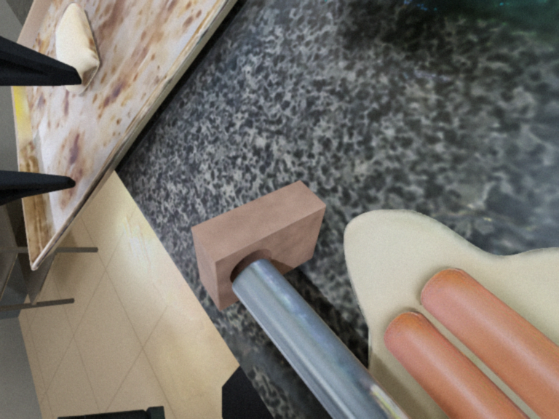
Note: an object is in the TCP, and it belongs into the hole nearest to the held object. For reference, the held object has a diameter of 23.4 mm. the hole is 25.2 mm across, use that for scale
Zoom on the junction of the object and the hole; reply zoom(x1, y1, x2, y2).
zoom(130, 129, 420, 419)
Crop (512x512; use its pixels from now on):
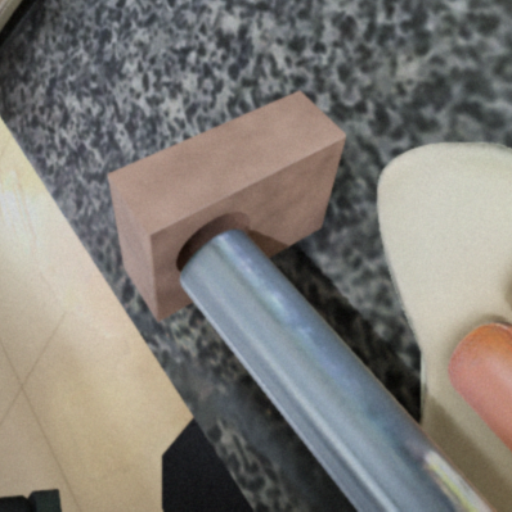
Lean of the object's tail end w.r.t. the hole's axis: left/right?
right
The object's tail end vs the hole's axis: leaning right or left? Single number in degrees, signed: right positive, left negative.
+3.5
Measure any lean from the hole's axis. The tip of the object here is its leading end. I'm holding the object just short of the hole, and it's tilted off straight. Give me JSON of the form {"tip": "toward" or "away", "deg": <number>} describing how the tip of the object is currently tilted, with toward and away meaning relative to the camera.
{"tip": "toward", "deg": 4.0}
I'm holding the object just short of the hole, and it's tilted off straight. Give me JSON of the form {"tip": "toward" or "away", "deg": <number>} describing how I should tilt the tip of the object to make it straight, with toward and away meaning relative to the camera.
{"tip": "away", "deg": 4.0}
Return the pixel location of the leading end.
[212, 257]
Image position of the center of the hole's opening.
[214, 243]
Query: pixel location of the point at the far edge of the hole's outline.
[225, 258]
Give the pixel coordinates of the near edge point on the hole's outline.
[202, 226]
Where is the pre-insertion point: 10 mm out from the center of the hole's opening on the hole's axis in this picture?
[233, 269]
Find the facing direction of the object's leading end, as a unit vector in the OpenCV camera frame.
[-0.64, -0.63, 0.45]
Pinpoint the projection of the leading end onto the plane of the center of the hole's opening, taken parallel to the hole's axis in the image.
[206, 249]
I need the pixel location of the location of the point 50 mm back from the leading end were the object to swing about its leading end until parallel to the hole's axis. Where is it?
[322, 407]
